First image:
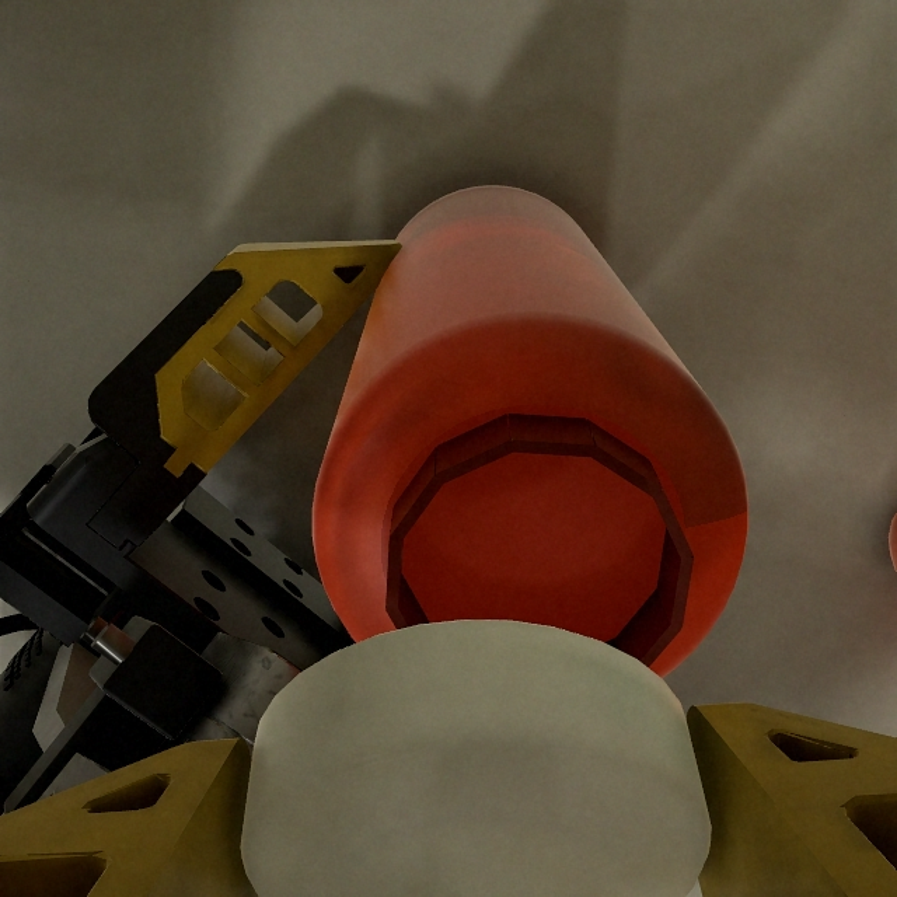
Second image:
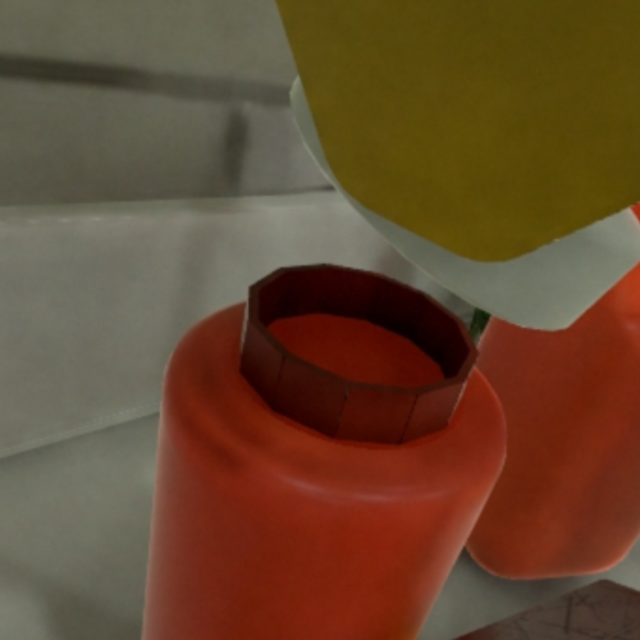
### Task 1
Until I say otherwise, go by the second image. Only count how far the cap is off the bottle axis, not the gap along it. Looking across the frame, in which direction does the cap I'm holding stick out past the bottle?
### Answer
To the right.

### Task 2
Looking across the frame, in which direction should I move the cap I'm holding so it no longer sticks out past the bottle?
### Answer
To the left.

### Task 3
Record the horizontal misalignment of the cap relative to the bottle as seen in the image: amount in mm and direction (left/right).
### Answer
4.9 mm right

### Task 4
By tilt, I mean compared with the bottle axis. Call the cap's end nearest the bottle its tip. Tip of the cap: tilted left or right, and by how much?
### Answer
Left by 21°

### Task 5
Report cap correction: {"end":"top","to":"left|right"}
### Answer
{"end":"top","to":"left"}

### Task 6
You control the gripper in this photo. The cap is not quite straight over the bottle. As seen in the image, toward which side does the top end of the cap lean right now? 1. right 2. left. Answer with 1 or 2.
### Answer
1

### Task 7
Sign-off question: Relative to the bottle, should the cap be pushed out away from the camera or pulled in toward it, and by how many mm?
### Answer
Out away from the camera, 8.5 mm

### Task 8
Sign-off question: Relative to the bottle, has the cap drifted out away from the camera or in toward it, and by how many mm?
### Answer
In toward the camera, 8.5 mm

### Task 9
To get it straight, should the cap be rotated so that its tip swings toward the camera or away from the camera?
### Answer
Toward the camera

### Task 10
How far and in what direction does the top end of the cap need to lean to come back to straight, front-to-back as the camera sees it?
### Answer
2° away from the camera

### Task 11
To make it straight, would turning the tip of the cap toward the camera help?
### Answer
Yes
